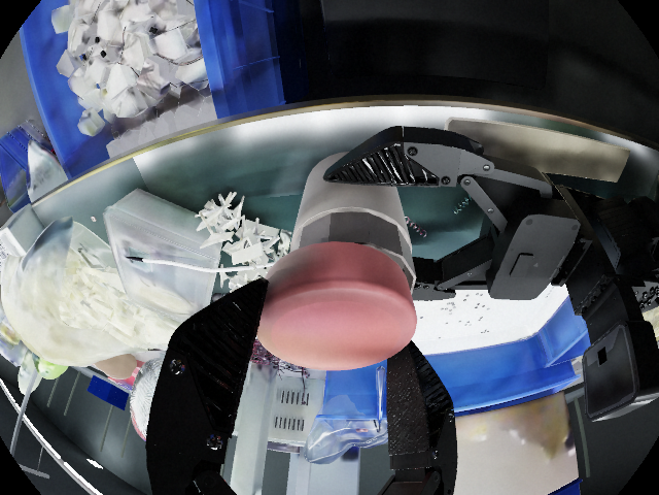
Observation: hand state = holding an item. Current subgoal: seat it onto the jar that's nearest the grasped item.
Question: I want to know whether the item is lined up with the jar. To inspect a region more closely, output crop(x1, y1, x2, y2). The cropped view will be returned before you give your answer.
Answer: crop(190, 140, 500, 450)
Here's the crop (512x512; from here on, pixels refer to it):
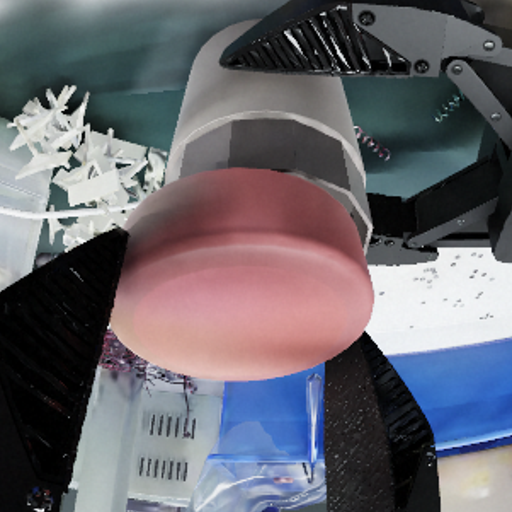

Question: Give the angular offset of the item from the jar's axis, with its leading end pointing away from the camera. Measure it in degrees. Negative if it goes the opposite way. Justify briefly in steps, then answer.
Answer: If it were straight, the item would be seen about 55° from end-on
It's seen about 50° from end-on
Its back end leans 55 - 50 = 5° closer to the camera, so its leading end points farther from the camera
=> 5

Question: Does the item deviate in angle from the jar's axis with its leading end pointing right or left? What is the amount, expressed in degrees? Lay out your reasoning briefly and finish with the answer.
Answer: Leading end at (238, 261)
20 mm back along its center line: (240, 312)
If it were straight, that would be at (235, 315)
The difference has a component of 4.7 px right
At about 3.34 px/mm, that's 4.7 / 3.34 = 1.4 mm
Its back end leans asin(1.4 / 20) = 4° that way, so its leading end points left
=> 4 deg left

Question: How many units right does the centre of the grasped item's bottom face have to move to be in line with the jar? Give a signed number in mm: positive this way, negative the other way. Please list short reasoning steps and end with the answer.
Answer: Leading end at (238, 261), jar at (264, 247)
Gap along the axis ≈ 5.4 mm
Pushed straight on, it lands at (239, 248)
Its miss has a component of 25.1 px left
Scale that way ≈ 2.98 px/mm
Offset = 25.1 / 2.98 = 8.4 mm
=> 8.4

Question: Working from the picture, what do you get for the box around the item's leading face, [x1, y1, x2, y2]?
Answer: [118, 165, 357, 324]

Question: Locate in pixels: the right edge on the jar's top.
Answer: (369, 249)

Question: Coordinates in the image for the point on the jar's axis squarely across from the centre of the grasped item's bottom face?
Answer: (264, 260)

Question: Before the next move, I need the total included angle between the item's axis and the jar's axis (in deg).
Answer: 6
